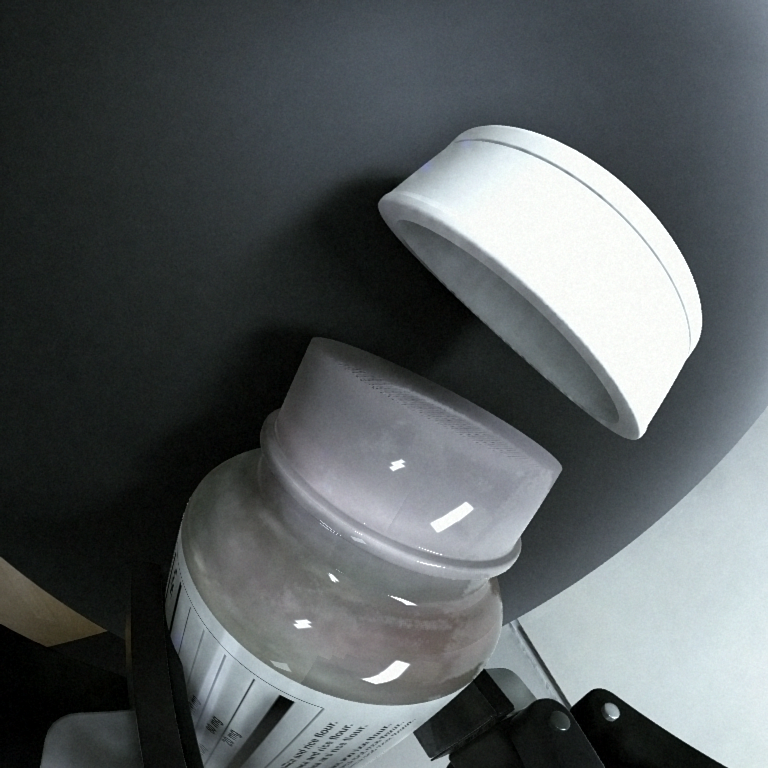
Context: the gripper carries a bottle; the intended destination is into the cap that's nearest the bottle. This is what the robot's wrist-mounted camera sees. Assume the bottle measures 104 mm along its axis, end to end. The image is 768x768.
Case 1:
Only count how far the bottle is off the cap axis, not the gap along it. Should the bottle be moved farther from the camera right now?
No

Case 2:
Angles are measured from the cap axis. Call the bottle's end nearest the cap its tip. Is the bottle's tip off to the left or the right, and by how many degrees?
The left, 15°

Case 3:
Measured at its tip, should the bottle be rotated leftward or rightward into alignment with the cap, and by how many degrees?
Rightward, 15°

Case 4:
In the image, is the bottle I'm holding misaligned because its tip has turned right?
No
